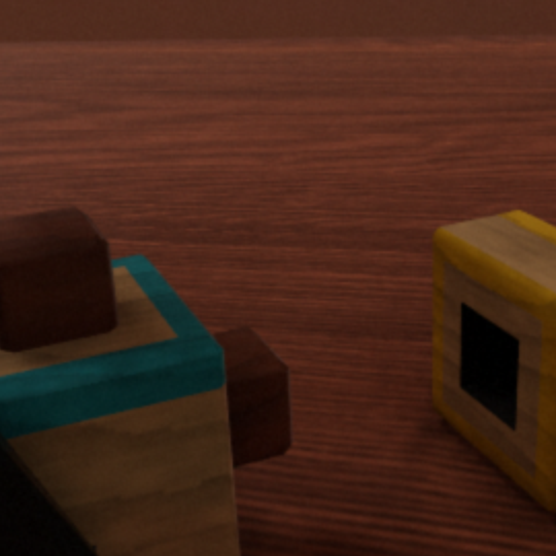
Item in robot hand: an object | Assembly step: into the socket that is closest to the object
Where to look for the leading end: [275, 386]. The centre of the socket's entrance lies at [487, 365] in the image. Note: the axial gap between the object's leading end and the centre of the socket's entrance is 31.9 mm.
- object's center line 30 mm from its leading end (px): [44, 442]
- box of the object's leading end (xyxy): [253, 319, 298, 457]
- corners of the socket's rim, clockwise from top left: [460, 300], [519, 340], [515, 433], [459, 387]
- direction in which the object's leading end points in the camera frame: [0.94, -0.19, 0.28]
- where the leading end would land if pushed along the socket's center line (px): [489, 333]
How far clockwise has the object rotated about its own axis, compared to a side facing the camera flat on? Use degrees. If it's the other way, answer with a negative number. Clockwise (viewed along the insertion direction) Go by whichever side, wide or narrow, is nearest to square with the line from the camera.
30
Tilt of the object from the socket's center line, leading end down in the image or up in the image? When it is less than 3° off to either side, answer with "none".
none
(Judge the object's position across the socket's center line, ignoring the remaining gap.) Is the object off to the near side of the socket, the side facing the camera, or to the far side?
near
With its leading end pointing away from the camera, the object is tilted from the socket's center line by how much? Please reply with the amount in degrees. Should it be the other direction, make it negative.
0
